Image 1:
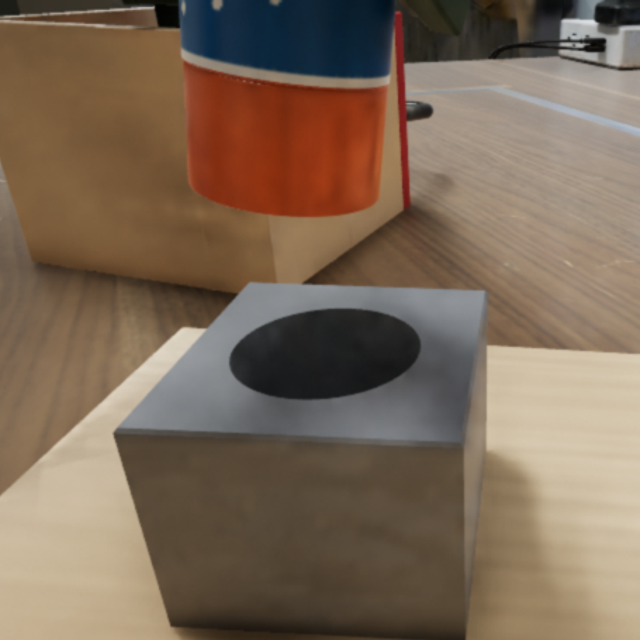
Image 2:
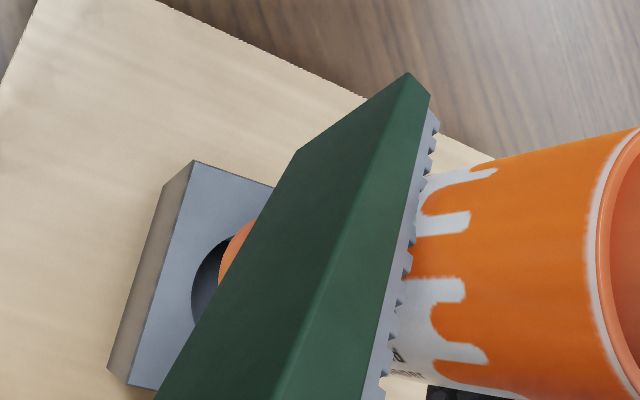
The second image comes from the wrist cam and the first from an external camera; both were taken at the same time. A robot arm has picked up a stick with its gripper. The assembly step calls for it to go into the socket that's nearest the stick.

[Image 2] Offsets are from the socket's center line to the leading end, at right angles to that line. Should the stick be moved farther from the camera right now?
Yes
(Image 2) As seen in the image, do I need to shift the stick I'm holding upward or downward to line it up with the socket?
downward
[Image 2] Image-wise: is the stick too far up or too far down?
Too far up
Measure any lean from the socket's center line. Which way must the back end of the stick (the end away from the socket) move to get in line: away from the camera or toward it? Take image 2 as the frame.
Toward it
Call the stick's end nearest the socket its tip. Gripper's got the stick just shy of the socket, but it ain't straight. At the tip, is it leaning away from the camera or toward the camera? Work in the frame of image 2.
Toward
